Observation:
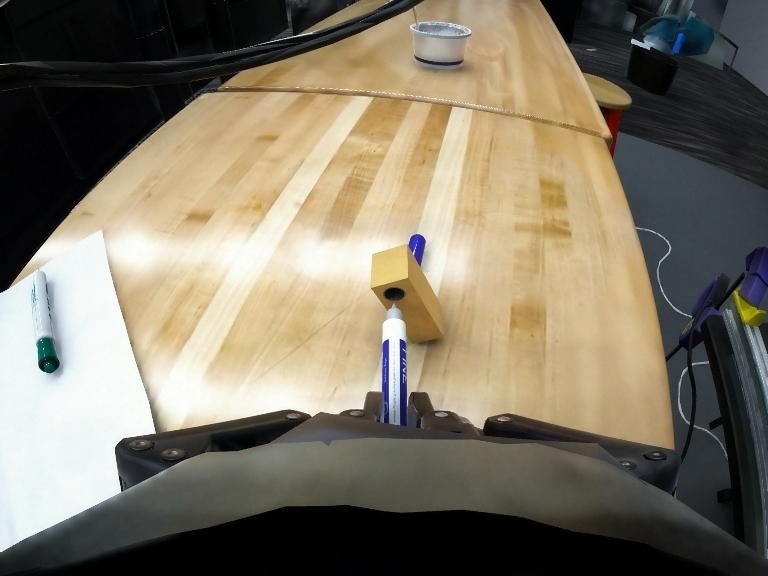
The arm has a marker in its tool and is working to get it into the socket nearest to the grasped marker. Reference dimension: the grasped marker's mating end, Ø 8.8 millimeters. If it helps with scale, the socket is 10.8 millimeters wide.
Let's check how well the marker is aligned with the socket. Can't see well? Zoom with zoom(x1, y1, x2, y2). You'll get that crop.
zoom(340, 280, 450, 390)
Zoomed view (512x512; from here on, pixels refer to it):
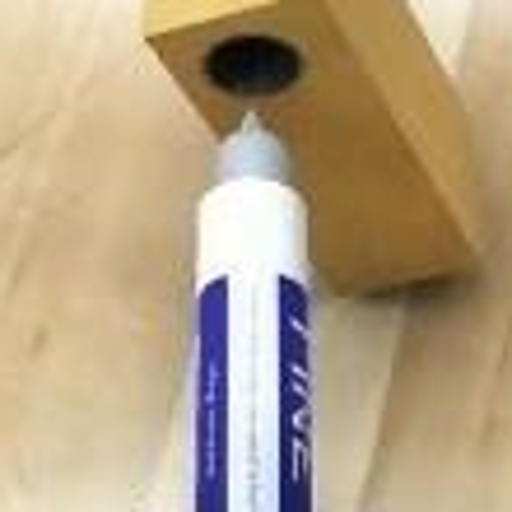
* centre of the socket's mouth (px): (252, 66)
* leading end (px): (251, 111)
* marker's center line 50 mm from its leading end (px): (254, 492)
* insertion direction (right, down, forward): [0.02, -0.78, 0.63]
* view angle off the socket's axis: 52°
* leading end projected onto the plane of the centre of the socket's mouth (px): (251, 84)
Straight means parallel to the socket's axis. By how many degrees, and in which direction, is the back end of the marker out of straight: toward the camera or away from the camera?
5°, toward the camera
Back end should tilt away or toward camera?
away
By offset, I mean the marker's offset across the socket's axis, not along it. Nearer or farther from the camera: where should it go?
nearer
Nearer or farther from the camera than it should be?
farther
